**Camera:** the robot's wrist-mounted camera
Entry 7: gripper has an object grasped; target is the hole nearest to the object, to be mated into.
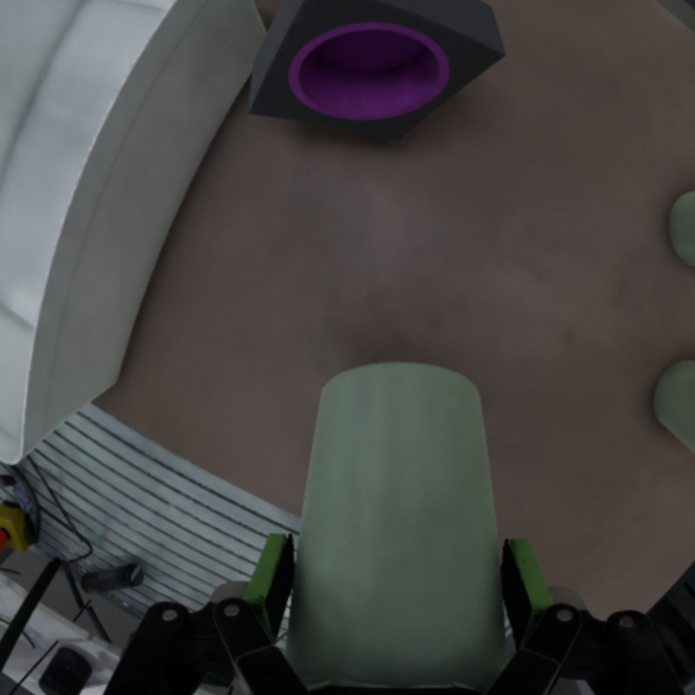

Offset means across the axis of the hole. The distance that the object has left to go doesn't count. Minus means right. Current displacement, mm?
-4.7 mm

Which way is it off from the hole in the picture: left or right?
Right

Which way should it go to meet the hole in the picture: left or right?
Left

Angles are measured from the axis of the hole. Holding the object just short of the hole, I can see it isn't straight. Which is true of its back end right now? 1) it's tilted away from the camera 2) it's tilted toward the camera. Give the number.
2

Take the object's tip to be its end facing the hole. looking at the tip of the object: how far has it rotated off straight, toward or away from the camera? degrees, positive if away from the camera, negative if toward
+26.2°

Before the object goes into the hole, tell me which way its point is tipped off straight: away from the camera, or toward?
Away

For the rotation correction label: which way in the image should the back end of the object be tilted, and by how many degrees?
Right, 4.4°

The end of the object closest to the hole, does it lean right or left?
It leans right.

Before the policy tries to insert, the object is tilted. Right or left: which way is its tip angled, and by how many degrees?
Right, 4.4 degrees
